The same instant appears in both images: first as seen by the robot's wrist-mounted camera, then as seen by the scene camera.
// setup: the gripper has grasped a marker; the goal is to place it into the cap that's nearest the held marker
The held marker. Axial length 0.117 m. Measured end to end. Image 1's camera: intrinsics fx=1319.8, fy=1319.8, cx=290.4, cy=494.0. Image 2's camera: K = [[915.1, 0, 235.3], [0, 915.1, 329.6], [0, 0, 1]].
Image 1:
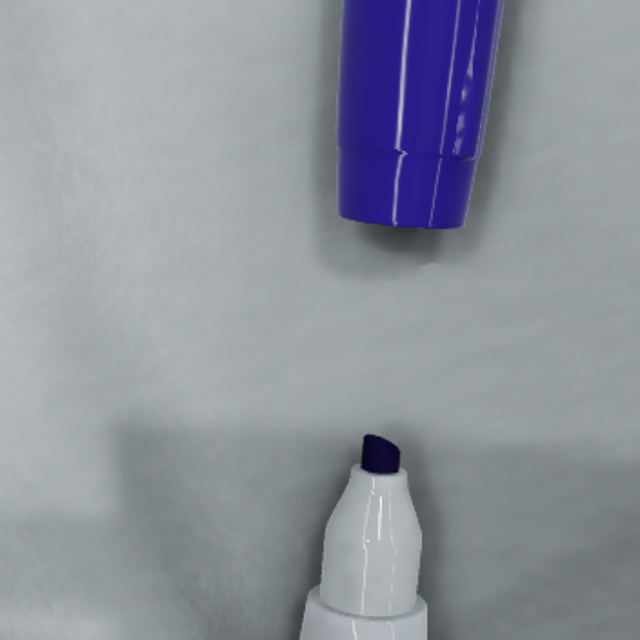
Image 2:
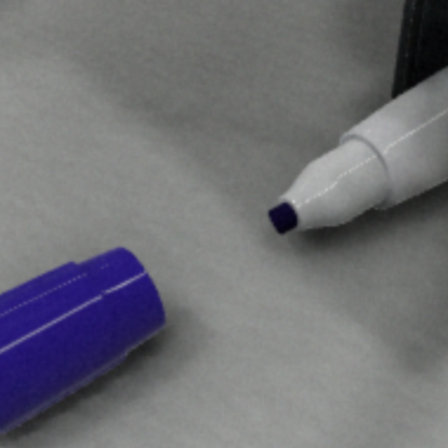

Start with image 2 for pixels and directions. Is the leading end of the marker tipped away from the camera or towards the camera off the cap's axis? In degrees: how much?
Away, 1°
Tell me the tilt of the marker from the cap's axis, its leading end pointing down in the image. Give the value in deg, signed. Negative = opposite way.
1
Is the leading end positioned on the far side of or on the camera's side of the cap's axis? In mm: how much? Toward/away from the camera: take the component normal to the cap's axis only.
Far side, 1.5 mm
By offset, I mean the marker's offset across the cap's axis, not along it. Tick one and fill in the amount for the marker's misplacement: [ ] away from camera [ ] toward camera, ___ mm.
Away from camera, 1.5 mm
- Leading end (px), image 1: (378, 433)
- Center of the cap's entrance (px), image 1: (400, 221)
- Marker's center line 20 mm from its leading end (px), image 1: (364, 588)
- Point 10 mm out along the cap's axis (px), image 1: (392, 308)
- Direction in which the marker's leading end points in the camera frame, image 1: [0.07, -0.96, -0.27]
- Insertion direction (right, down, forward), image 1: [0.08, -0.95, -0.29]
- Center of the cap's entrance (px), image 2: (140, 287)
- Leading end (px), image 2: (270, 225)
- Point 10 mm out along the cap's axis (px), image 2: (193, 259)
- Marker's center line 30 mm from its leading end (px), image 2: (402, 150)
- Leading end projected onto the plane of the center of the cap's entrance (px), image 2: (142, 295)
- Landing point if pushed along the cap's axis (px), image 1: (399, 219)
